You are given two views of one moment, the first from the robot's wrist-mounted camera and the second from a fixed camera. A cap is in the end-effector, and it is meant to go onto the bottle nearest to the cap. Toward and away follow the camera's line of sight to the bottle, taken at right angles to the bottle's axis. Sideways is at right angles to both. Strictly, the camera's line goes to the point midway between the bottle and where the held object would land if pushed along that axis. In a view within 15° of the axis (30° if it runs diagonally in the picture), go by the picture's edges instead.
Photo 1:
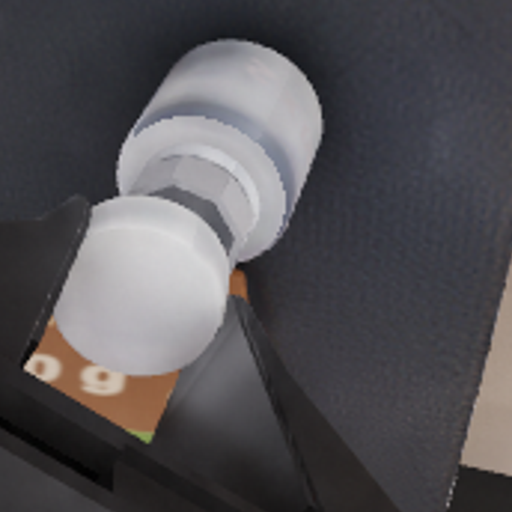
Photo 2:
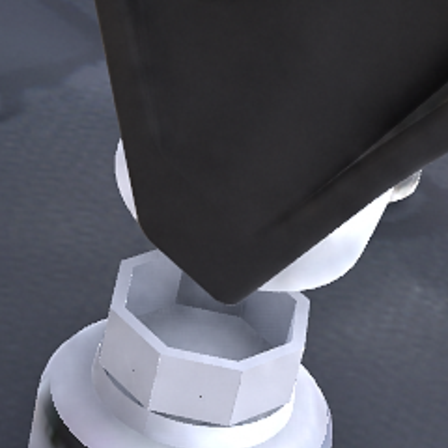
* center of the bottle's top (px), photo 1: (179, 234)
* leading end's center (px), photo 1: (145, 267)
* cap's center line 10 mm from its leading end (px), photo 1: (135, 301)
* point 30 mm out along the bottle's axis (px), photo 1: (117, 346)
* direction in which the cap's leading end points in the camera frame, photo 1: [0.18, -0.51, 0.84]
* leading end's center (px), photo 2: (238, 203)
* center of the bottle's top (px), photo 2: (212, 303)
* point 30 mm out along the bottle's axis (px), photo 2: (269, 63)
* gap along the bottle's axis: 11.6 mm
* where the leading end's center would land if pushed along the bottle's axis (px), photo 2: (217, 292)
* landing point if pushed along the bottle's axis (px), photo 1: (167, 227)
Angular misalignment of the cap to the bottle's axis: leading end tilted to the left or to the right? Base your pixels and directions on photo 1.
left
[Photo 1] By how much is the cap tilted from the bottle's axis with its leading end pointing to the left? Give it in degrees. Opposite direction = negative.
7
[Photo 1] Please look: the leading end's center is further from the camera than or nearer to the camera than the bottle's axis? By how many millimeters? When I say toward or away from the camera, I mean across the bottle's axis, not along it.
0.0 mm
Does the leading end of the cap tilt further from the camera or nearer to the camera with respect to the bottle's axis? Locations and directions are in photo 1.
further
